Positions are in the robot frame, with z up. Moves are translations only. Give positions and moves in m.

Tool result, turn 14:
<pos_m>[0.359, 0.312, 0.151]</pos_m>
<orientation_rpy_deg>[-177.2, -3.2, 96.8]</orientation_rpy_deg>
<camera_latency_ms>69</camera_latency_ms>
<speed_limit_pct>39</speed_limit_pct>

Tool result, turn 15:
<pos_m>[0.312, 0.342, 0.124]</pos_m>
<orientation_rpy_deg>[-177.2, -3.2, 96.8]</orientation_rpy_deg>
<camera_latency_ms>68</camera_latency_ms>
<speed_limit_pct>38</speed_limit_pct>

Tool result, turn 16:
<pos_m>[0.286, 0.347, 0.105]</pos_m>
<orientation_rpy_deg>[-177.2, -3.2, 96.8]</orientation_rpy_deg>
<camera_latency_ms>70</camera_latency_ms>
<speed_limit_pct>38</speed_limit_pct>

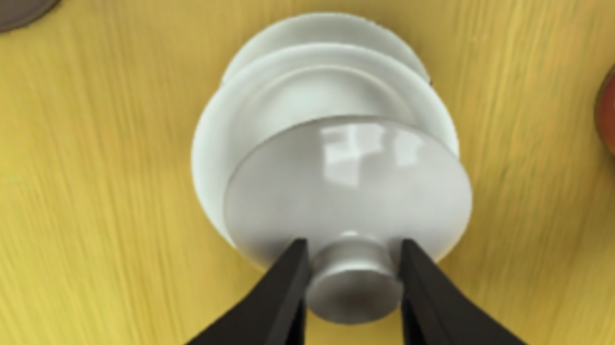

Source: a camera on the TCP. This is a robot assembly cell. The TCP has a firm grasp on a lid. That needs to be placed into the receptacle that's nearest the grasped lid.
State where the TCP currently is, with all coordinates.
[0.286, 0.347, 0.105]
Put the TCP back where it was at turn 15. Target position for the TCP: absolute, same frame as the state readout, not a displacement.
[0.312, 0.342, 0.124]
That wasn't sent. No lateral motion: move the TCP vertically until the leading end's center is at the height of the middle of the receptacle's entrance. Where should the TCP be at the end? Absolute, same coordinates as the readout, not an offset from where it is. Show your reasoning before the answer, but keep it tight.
Now at [0.286, 0.347, 0.105]
Move by [0.000, 0.000, -0.015]
x: 0.286 + 0.000 = 0.286
y: 0.347 + 0.000 = 0.347
z: 0.105 - 0.015 = 0.090
Answer: [0.286, 0.347, 0.090]
